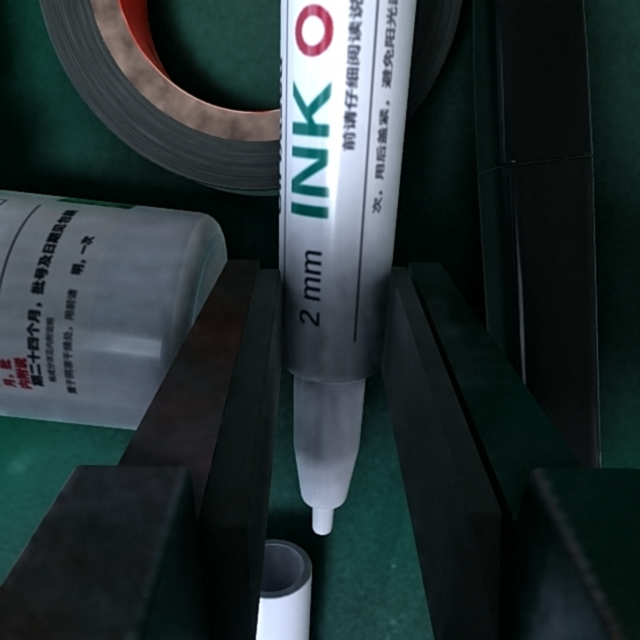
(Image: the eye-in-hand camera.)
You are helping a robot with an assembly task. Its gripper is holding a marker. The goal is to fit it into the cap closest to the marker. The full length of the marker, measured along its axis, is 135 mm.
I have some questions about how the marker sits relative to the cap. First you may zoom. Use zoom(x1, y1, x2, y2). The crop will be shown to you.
zoom(180, 330, 490, 640)
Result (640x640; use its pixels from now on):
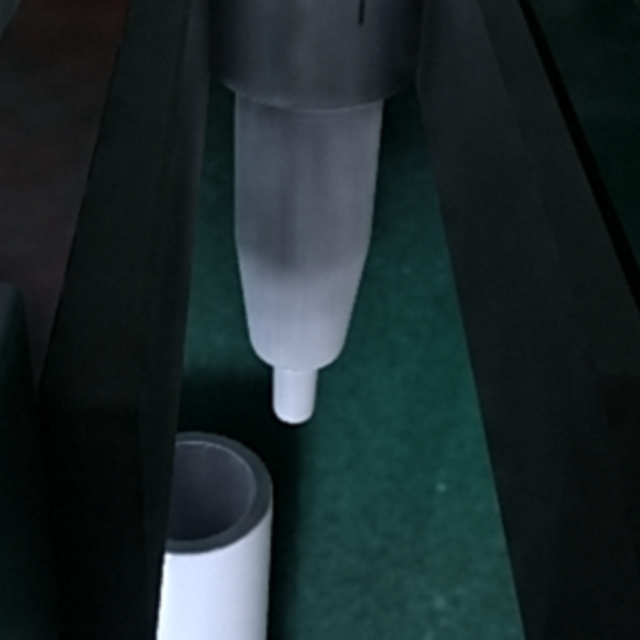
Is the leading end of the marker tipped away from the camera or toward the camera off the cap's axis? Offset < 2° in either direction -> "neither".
away
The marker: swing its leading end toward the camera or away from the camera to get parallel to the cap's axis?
toward
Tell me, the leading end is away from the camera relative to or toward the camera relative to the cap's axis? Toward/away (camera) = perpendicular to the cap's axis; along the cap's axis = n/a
toward
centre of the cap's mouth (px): [189, 488]
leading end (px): [293, 418]
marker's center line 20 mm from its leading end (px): [303, 208]
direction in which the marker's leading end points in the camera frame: [-0.04, 0.92, 0.39]
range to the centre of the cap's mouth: 10.9 cm
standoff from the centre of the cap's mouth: 12.7 mm
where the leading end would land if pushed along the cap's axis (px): [288, 543]
